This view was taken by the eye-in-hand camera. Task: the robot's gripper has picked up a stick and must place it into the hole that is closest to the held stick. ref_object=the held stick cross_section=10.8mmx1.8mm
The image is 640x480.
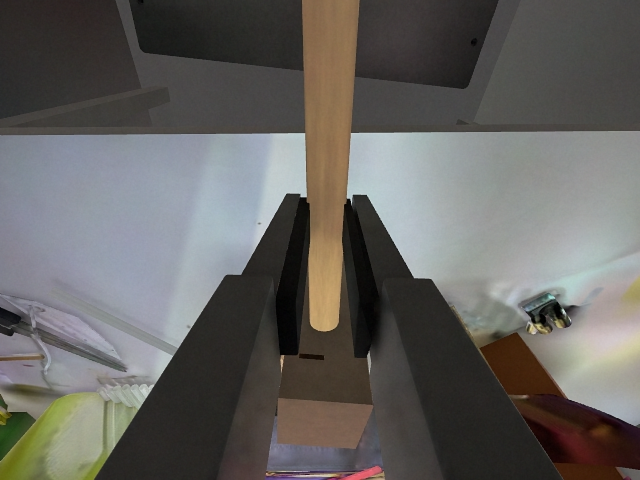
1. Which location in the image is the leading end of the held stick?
(323, 330)
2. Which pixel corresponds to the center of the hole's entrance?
(311, 356)
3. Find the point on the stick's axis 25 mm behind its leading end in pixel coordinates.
(324, 281)
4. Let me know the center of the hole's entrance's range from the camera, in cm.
13.6 cm
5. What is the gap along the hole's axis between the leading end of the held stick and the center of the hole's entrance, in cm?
2.6
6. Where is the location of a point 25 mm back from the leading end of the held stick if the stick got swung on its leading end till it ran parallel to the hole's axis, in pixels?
(331, 282)
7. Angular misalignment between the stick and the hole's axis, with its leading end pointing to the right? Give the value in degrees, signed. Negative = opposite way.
5
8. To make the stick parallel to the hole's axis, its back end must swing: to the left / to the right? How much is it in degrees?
5° right
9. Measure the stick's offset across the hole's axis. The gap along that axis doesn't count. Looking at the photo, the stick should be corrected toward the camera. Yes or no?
No
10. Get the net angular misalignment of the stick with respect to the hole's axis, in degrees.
5
